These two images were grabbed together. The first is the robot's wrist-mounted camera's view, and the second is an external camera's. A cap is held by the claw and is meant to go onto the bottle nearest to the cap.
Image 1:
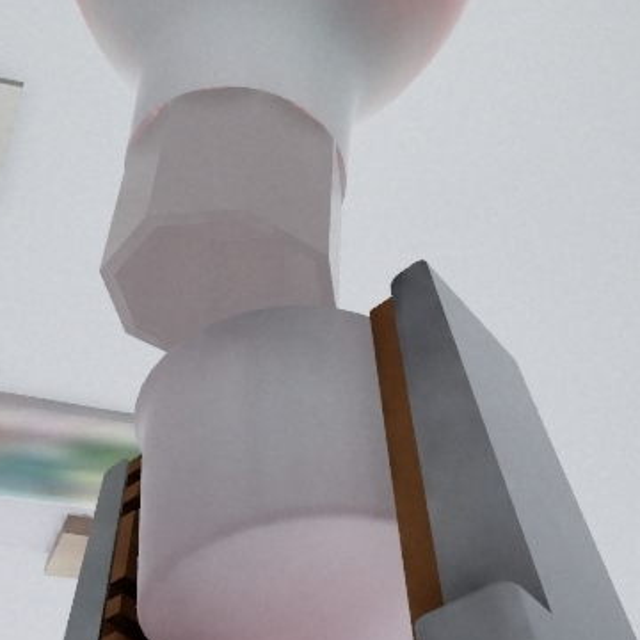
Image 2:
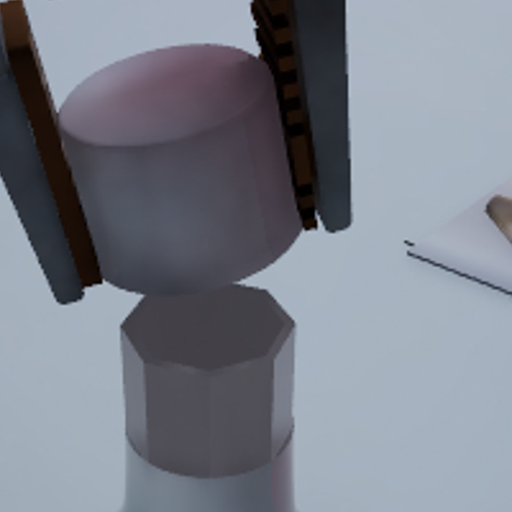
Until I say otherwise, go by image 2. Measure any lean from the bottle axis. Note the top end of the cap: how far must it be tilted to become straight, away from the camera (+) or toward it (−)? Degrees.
2.0°

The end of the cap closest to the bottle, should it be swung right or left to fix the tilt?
It should be swung left.

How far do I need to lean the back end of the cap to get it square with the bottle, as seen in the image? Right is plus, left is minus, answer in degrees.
10.5°

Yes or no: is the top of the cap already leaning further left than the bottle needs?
yes

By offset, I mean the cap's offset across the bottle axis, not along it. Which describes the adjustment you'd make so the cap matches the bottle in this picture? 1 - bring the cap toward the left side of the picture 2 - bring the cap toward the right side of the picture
2

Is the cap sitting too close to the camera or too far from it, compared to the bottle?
Too far

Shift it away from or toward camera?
Toward
